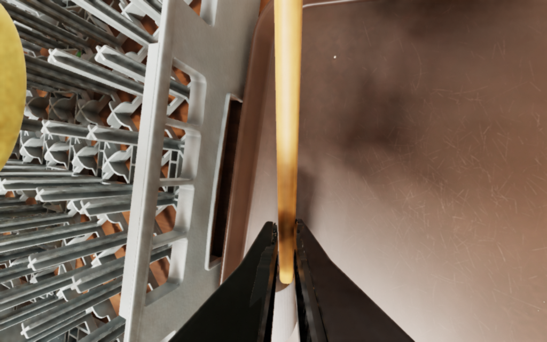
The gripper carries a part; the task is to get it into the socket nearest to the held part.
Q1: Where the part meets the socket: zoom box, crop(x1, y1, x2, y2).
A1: crop(240, 210, 340, 310)
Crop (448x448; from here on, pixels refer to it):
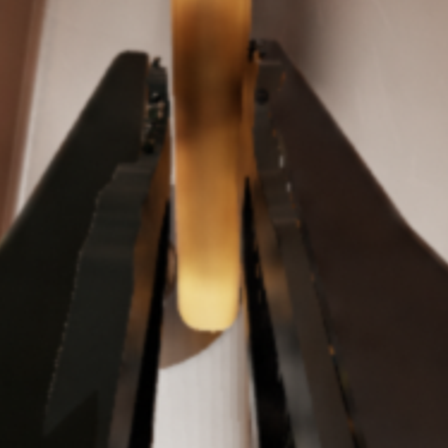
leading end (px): (208,307)
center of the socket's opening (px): (136,267)
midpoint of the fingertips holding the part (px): (213,99)
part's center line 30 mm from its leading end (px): (210,125)
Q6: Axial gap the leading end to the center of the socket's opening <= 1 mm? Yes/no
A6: yes
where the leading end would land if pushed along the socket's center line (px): (208,308)
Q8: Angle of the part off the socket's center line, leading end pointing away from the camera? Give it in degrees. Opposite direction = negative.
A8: +1.1
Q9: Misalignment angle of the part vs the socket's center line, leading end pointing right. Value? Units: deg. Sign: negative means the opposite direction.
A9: -1.1
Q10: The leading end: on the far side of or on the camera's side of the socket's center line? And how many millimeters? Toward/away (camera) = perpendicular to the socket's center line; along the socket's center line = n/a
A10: camera's side, 6.0 mm
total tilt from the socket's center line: 1.6 degrees
